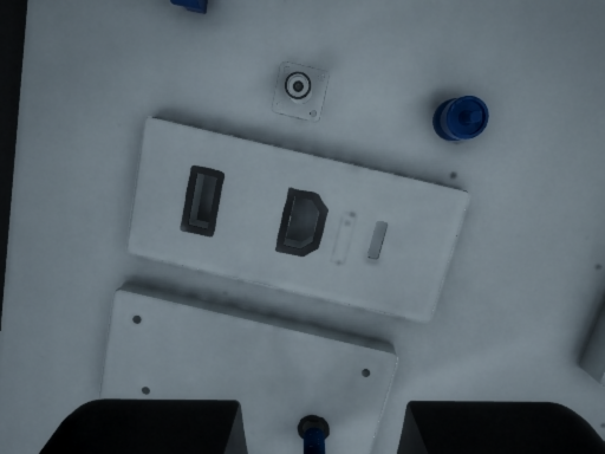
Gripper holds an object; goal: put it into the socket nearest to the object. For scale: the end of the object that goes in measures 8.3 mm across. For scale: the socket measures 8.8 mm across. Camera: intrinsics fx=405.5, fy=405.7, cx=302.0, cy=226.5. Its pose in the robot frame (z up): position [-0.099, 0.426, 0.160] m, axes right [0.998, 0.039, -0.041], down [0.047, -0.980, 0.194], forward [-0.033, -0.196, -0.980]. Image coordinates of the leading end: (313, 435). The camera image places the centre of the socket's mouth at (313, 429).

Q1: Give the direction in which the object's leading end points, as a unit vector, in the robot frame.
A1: [-0.02, -0.02, -1.00]
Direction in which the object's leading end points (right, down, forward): [0.02, -0.18, 0.98]
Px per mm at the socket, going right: 2.5
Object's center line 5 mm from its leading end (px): (314, 444)
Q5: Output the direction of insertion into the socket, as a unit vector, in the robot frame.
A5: [0.00, 0.00, -1.00]
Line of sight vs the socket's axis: 38°
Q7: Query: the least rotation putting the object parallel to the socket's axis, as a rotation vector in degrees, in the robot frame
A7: [1, -1, 0]
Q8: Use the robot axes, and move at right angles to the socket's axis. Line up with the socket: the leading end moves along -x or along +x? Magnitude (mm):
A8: -x, 0.3 mm
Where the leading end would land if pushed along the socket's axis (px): (313, 433)
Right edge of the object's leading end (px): (324, 435)
